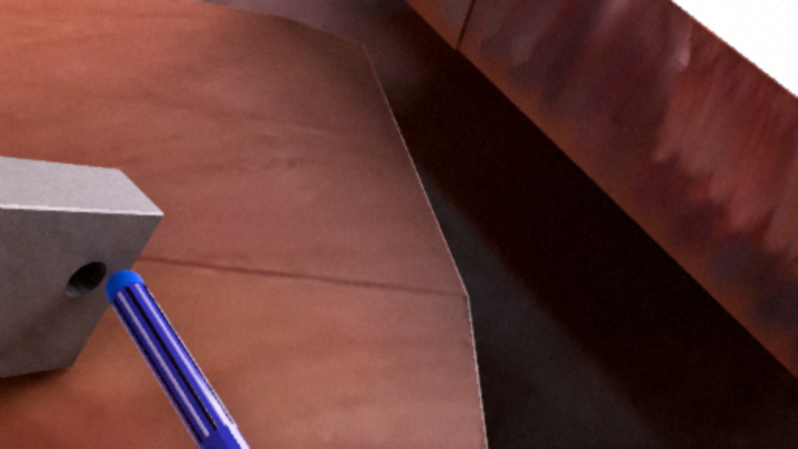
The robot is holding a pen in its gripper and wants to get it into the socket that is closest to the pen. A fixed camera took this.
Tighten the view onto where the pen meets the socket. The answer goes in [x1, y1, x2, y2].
[50, 170, 280, 400]
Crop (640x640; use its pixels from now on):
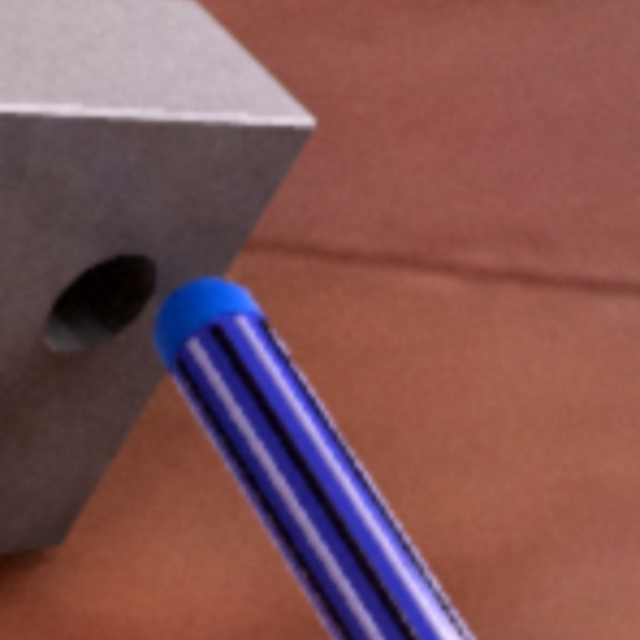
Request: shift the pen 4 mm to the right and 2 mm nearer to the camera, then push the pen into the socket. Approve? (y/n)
No. That move goes the wrong way. Tilt the pen's tail end 8.6° to the right and 5.2° further from the camera, pivoting on its leading end. Shift the pen 4 mm to the left and 2 mm nearer to the camera. Then guide it straight in.
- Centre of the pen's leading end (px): (192, 305)
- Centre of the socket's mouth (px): (101, 303)
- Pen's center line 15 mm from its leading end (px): (296, 470)
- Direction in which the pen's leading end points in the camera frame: [-0.59, -0.65, 0.48]
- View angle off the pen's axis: 53.5°
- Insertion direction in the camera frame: [-0.71, -0.61, 0.36]
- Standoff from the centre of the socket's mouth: 3 mm
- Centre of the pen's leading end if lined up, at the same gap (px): (133, 337)
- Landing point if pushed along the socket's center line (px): (161, 272)
